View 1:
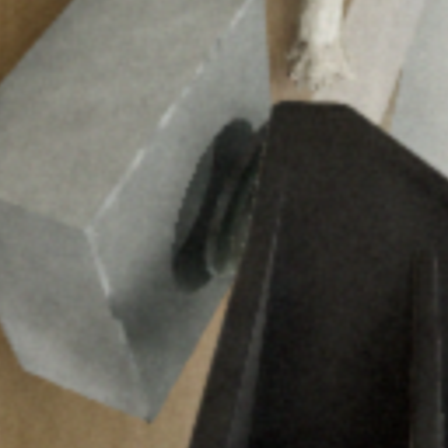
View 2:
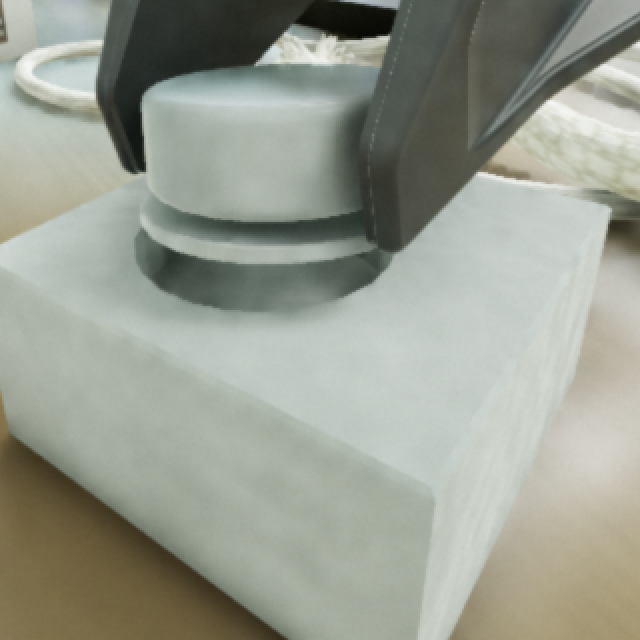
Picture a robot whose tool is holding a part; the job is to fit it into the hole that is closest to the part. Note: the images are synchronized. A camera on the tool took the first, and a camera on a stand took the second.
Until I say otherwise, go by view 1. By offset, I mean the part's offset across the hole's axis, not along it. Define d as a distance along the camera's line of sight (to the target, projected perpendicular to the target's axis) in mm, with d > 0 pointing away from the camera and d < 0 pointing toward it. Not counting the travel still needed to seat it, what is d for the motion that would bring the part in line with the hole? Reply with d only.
1.7

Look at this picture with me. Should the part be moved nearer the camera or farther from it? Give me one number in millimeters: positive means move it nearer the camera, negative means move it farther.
-1.7 mm

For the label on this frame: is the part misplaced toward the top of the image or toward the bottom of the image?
Top

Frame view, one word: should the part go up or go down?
down

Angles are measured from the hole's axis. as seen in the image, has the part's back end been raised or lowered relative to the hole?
it's been lowered.

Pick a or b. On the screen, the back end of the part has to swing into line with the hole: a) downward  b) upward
b

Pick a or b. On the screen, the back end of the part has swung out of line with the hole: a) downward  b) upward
a
